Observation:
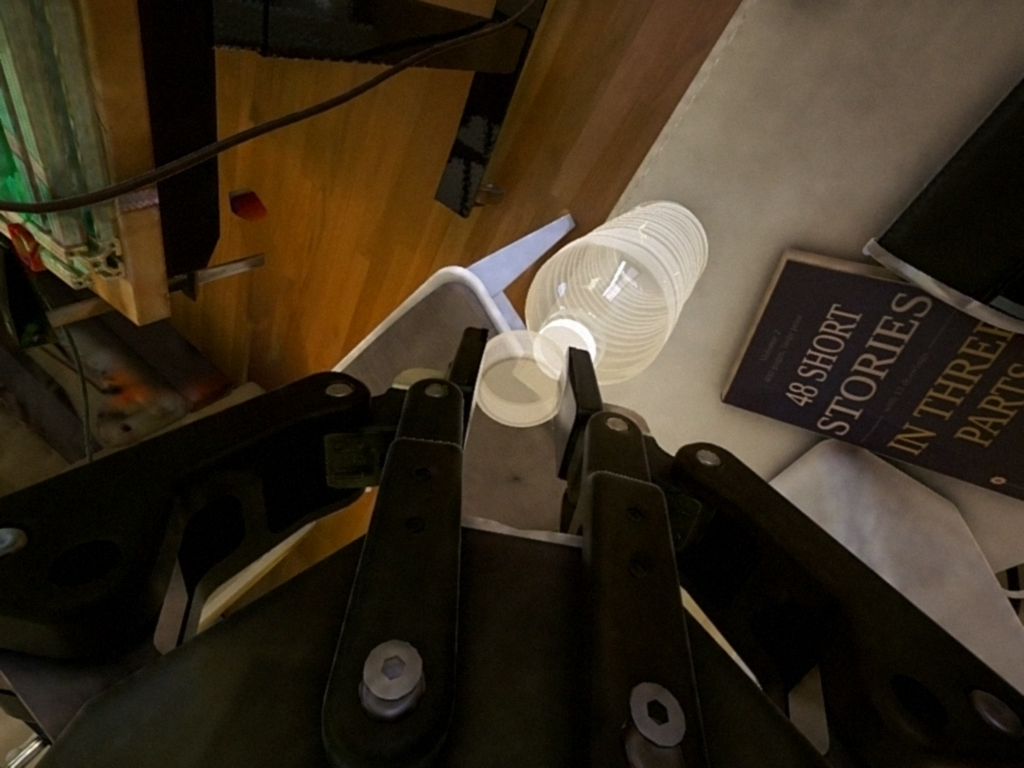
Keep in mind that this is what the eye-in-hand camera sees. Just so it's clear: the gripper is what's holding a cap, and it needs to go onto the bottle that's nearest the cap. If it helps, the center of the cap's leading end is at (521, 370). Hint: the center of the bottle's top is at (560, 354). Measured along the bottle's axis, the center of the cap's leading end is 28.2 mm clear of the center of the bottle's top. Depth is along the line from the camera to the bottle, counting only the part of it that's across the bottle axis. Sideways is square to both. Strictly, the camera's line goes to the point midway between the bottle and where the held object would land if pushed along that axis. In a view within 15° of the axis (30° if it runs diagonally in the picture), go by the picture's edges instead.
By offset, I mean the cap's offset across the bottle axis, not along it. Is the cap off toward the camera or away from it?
toward
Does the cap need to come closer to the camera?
No.
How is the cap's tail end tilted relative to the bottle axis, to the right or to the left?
right
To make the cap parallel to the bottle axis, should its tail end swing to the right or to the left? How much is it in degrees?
21° left
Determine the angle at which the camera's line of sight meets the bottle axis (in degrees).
32
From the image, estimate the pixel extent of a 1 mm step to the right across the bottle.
2.8
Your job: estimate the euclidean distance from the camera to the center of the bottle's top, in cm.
16.1 cm
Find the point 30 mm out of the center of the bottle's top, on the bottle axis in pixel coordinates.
(525, 392)
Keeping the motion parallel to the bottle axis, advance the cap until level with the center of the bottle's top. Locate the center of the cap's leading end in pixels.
(555, 336)
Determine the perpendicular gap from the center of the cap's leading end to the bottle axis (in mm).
6.7
